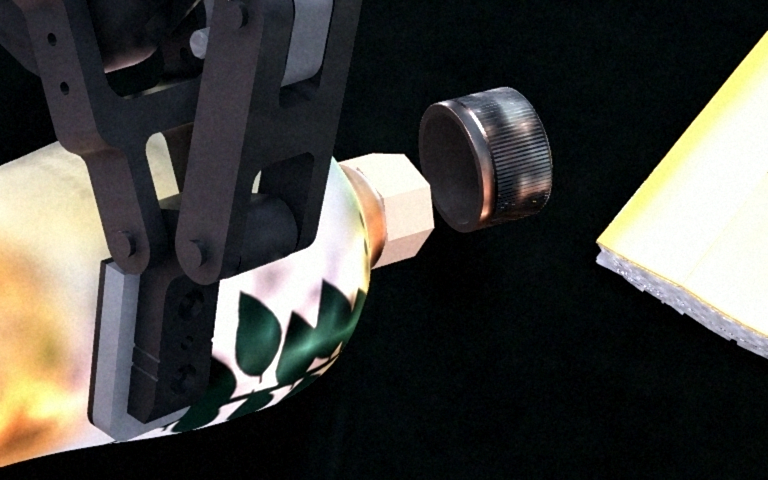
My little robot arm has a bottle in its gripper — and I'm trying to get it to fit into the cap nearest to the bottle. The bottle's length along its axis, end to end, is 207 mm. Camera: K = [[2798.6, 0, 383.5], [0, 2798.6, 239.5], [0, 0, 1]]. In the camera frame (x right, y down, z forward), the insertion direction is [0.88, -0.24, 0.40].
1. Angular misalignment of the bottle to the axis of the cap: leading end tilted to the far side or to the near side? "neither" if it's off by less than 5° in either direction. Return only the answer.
Far side
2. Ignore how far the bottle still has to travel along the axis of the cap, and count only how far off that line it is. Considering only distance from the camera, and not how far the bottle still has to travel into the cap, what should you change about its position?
Move it farther from the camera
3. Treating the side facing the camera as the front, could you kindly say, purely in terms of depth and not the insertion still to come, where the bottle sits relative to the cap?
In front of it
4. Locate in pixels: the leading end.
[394, 204]
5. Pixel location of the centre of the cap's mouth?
[451, 168]
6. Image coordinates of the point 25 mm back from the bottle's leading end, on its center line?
[317, 227]
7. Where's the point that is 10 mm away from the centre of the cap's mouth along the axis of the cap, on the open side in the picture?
[413, 178]
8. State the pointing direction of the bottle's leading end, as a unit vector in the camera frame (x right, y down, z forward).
[0.68, -0.21, 0.71]
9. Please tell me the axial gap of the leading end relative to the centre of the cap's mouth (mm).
19
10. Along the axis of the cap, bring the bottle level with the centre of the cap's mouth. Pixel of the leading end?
[467, 184]
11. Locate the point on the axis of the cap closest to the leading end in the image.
[377, 187]
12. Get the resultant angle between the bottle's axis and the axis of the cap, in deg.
21
